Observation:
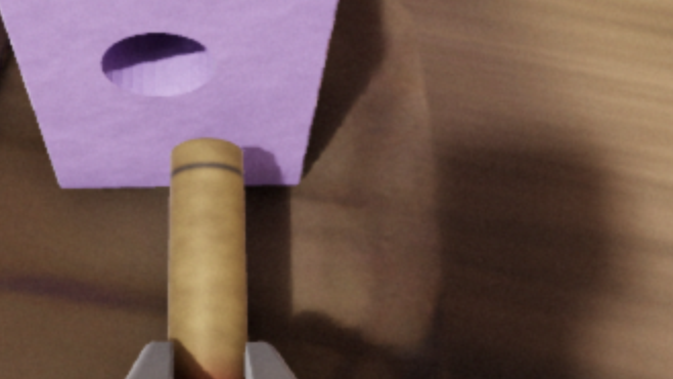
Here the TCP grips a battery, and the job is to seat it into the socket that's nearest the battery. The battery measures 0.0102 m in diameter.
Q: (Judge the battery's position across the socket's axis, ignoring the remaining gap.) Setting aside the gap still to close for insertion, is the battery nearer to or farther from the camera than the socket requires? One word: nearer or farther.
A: farther

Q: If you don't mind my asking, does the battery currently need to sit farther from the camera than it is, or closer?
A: closer

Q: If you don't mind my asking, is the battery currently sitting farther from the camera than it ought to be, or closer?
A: farther

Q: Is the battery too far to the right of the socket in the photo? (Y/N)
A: Y

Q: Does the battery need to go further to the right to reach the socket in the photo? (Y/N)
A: N

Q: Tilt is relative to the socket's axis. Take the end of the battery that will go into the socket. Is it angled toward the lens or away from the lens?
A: Toward the lens

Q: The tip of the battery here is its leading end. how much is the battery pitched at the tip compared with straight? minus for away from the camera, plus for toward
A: +3.9°
